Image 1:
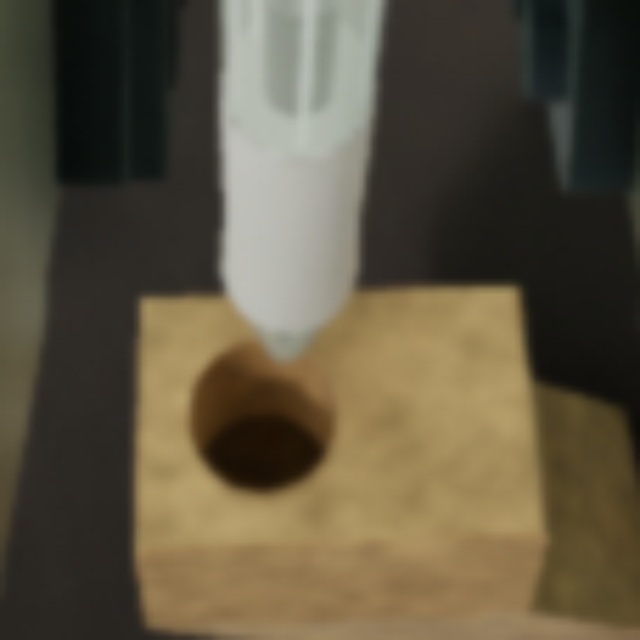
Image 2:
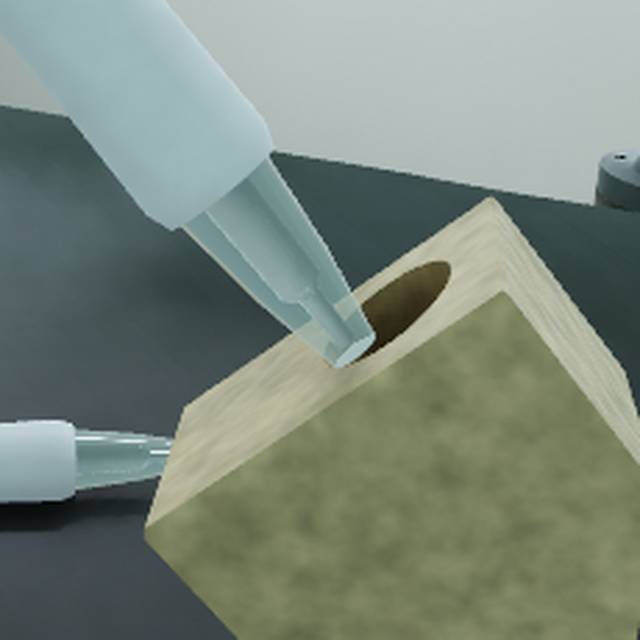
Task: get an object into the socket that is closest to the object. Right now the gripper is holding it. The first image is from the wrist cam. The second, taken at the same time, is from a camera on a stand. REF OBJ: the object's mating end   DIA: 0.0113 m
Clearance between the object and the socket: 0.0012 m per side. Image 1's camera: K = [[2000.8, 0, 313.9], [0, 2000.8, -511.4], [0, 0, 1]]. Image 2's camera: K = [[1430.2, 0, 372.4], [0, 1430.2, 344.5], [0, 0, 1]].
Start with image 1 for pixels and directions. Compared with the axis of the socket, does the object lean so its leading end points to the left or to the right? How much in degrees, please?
Left, 1°

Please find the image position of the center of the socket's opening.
[262, 414]

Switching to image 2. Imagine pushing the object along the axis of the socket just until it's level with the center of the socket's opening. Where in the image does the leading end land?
[362, 359]

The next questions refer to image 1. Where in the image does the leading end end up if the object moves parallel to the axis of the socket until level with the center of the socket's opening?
[285, 343]

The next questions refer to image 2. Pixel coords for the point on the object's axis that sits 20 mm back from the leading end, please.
[197, 158]

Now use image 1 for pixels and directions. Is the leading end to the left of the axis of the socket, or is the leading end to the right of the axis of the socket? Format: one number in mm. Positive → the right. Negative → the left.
2.2

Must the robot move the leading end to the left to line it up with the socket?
Yes

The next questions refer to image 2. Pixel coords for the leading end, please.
[354, 351]

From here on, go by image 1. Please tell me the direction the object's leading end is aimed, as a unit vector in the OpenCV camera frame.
[-0.03, 0.66, 0.75]

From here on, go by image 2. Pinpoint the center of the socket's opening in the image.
[386, 313]

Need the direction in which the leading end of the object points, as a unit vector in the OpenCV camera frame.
[0.61, 0.75, 0.25]

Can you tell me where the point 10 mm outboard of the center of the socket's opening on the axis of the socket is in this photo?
[314, 223]

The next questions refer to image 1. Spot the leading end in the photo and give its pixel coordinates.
[285, 338]

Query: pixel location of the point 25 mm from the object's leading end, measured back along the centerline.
[290, 238]

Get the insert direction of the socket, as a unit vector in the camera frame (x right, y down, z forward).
[-0.01, 0.71, 0.70]

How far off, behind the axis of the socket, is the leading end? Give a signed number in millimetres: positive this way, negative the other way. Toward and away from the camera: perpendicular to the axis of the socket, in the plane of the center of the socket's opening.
6.5

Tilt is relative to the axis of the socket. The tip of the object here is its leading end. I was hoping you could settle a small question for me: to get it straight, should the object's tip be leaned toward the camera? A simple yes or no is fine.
Yes

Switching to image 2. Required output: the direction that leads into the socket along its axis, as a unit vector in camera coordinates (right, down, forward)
[0.60, 0.73, 0.31]

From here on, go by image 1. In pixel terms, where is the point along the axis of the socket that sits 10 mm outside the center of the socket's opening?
[262, 370]
